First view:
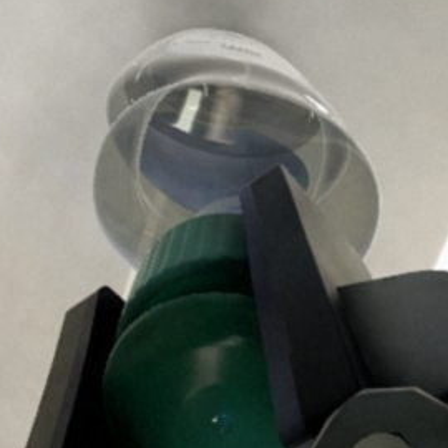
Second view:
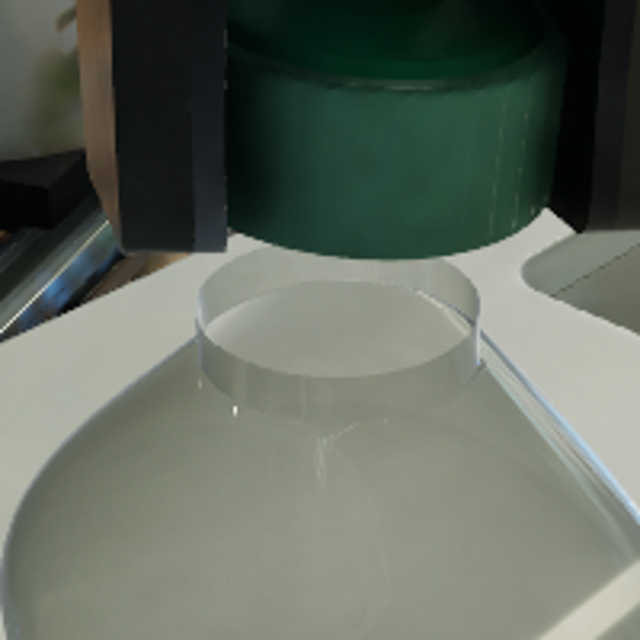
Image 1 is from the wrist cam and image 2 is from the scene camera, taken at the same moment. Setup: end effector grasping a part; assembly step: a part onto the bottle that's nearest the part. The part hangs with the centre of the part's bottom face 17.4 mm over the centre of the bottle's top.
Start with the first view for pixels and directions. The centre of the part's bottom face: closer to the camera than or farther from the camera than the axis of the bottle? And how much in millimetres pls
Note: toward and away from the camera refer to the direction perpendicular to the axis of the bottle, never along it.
Closer, 1.8 mm

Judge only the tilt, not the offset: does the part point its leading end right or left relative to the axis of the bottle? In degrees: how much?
Right, 4°

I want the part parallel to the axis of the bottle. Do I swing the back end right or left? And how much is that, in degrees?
Right, 4°
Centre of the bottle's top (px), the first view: (241, 255)
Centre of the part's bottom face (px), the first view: (230, 303)
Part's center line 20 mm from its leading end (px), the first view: (223, 409)
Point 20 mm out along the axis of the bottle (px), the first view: (249, 323)
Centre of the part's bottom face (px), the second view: (358, 167)
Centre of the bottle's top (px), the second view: (339, 347)
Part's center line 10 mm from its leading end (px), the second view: (367, 41)
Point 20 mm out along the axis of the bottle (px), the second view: (334, 121)
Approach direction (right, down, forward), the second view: [-0.04, 0.81, 0.59]
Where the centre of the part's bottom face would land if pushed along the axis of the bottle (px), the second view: (360, 363)
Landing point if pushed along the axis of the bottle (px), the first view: (226, 247)
